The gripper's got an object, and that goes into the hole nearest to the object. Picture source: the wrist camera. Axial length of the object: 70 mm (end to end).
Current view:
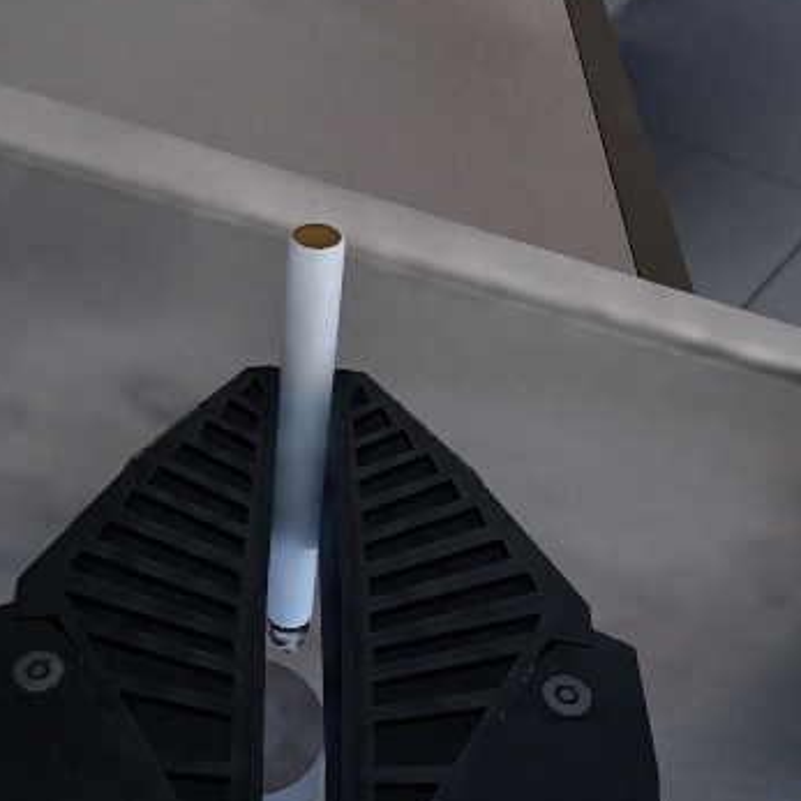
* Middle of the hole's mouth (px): [252, 724]
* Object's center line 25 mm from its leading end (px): [295, 518]
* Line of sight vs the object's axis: 40°
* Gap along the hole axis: 2.30 cm
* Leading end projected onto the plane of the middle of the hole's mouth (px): [277, 725]
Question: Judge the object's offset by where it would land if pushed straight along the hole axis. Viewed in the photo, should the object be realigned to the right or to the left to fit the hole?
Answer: Left
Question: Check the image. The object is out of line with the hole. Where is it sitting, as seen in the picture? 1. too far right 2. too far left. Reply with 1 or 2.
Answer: 1
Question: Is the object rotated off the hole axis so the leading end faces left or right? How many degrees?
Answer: Right, 1°
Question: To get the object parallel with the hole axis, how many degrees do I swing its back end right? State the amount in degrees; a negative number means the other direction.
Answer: 1
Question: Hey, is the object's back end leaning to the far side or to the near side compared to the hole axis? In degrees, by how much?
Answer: Far side, 8°
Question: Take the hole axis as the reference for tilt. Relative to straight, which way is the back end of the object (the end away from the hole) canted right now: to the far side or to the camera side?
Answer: Far side
